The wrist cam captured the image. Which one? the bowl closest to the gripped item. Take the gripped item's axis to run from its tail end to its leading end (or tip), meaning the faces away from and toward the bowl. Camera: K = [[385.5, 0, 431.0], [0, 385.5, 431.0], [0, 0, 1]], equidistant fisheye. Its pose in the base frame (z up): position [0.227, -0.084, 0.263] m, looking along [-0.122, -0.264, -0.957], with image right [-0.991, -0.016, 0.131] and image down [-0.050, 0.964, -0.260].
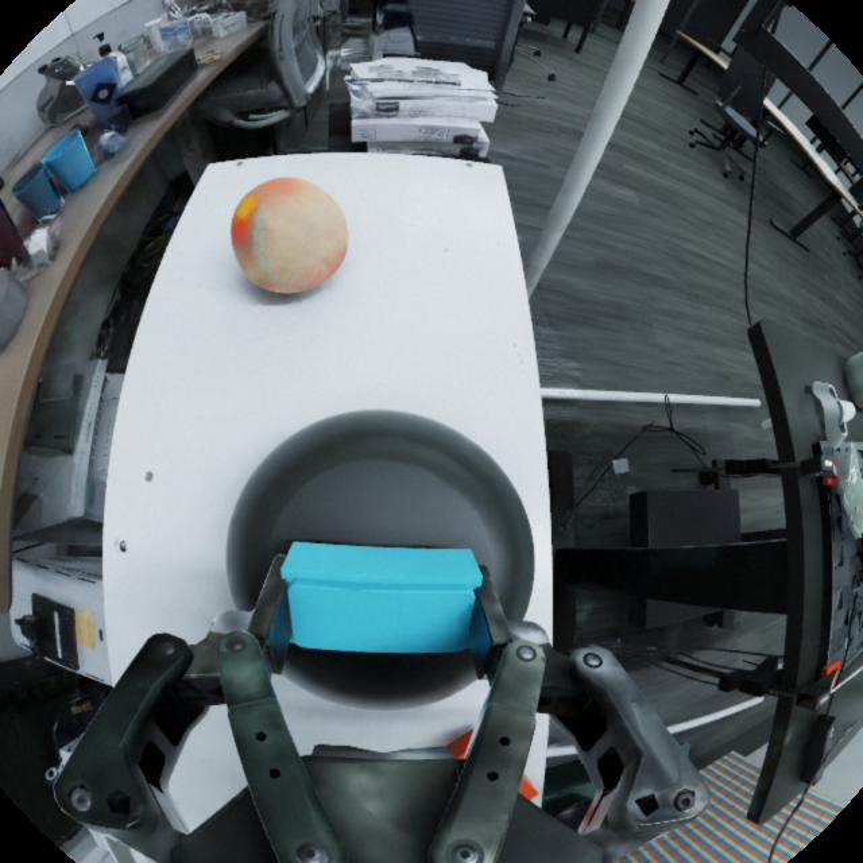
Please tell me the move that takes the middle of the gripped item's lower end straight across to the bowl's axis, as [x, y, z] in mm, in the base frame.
[0.6, -4.0, 0.0]
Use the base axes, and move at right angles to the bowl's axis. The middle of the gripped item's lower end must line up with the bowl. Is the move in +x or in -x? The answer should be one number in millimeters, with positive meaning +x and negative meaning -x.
0.6
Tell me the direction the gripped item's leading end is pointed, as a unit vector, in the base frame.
[0.00, -0.44, -0.90]
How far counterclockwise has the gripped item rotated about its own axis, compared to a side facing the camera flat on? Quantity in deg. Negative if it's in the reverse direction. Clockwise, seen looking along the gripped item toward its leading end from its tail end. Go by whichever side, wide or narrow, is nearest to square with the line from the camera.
-1
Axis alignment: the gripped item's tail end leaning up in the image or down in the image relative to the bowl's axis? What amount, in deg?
down, 26°
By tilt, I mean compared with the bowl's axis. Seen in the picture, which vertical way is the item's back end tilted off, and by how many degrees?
Down, 26°
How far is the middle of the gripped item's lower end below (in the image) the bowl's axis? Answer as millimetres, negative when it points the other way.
4.0
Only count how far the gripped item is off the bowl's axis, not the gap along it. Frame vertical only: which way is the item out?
Toward the bottom
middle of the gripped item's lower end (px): (380, 584)
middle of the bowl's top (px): (379, 571)
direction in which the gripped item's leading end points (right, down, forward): [-0.11, -0.19, 0.98]
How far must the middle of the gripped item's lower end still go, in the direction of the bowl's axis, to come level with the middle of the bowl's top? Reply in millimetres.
Can't tell exactly when looking along the axis: about 0 to 12 mm. A look from the side would help.
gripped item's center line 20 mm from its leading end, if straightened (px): (381, 592)
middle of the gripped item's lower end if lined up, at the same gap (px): (379, 573)
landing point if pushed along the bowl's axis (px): (380, 581)
